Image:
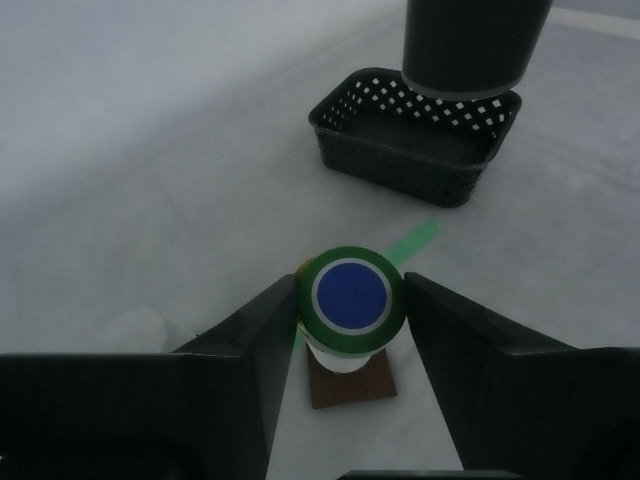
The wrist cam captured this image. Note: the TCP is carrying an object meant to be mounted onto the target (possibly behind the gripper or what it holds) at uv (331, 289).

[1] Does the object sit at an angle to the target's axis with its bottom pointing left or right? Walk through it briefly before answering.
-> Bottom at [349, 305]
10 mm back along its center line: [351, 296]
If it were straight, that would be at [348, 294]
The difference has a component of 2.5 px right
At about 2.71 px/mm, that's 2.5 / 2.71 = 0.9 mm
Its rear end leans asin(0.9 / 10) = 5° that way, so its bottom points left
So: left
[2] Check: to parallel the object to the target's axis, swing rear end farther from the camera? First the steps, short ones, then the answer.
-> Bottom at [349, 305]
10 mm back along its center line: [351, 296]
If it were straight, that would be at [348, 294]
The difference has a component of 2.8 px closer to the camera
At about 2.5 px/mm, that's 2.8 / 2.5 = 1.1 mm
Its rear end leans asin(1.1 / 10) = 6° that way, so its bottom points farther from the camera
So: yes
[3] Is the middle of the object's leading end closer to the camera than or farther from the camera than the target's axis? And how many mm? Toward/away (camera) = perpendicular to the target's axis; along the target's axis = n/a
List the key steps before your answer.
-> Bottom at [349, 305], target at [331, 289]
Gap along the axis ≈ 6.2 mm
Pushed straight on, it lands at [350, 311]
Its miss has a component of 24.7 px closer to the camera
Scale that way ≈ 2.18 px/mm
Offset = 24.7 / 2.18 = 11.3 mm
So: 11.3 mm closer
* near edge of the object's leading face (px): [359, 358]
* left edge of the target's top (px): [286, 297]
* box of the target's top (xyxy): [286, 251, 378, 335]
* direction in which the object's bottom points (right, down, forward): [0.03, 0.50, 0.86]
